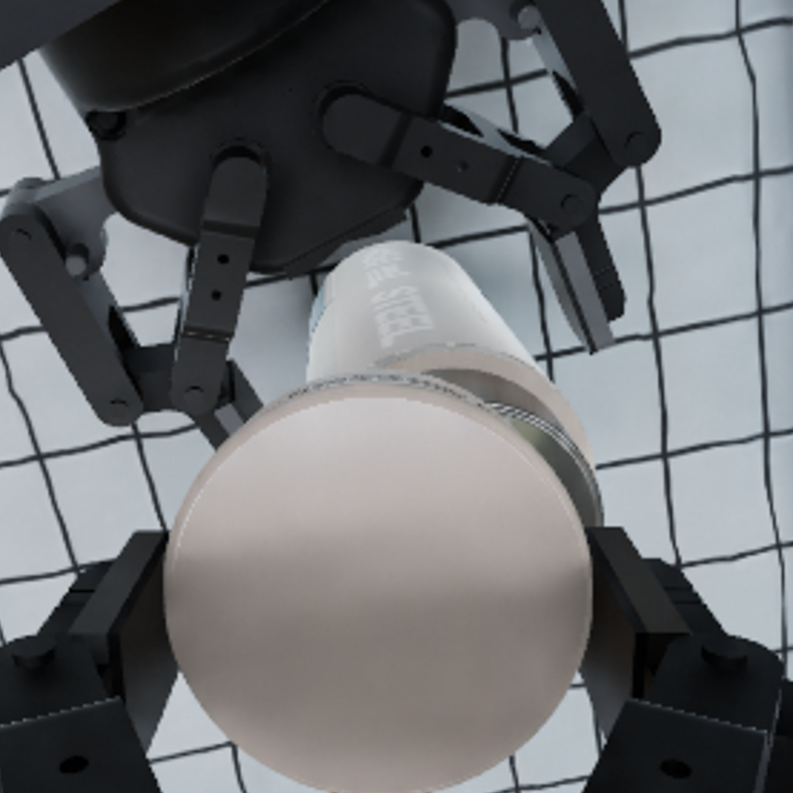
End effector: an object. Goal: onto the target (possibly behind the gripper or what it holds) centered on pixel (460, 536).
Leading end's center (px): (376, 550)
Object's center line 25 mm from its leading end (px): (375, 595)
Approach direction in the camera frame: [0.00, -0.34, 0.94]
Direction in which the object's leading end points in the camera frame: [0.06, -0.14, 0.99]
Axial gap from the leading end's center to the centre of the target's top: 15.7 mm
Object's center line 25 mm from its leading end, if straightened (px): (385, 628)
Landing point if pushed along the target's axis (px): (372, 512)

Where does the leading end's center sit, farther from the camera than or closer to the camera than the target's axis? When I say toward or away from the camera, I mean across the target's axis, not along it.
Closer

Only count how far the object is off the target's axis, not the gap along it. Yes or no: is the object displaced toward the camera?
Yes

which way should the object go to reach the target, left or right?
right

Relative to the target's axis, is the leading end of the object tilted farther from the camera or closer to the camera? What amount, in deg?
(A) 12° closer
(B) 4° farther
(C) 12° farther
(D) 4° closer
C

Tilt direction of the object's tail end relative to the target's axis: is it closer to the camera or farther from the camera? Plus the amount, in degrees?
Closer, 12°
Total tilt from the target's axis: 12°
